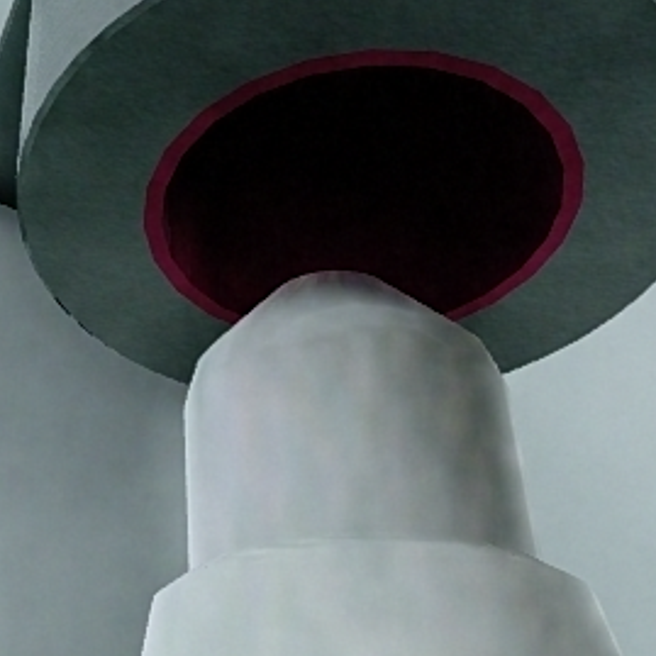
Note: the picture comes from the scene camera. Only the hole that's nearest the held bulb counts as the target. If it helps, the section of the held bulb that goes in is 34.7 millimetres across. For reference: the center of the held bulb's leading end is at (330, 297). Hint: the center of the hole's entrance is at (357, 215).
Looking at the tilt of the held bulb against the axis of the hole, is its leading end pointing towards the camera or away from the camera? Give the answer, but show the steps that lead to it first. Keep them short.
If it were straight, the held bulb would be seen about 52° from end-on
It's seen about 63° from end-on
Its back end leans 63 - 52 = 11° away from the camera, so its leading end points towards the camera
So: Towards

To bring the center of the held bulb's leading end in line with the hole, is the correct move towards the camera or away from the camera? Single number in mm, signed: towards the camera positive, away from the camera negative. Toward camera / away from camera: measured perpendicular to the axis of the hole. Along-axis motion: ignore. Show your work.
Leading end at (330, 297), hole at (357, 215)
Gap along the axis ≈ 8.5 mm
Pushed straight in, it lands at (319, 225)
Its miss has a component of 4.0 px away from the camera
Scale that way ≈ 7.27 px/mm
Offset = 4.0 / 7.27 = 0.6 mm
So: 0.6

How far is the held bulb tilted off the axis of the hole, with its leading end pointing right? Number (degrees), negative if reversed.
3

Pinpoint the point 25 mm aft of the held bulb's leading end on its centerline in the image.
(364, 595)

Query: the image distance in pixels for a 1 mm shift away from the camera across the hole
7.3

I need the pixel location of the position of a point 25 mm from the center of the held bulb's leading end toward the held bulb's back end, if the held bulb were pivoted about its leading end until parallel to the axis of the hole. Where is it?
(374, 571)
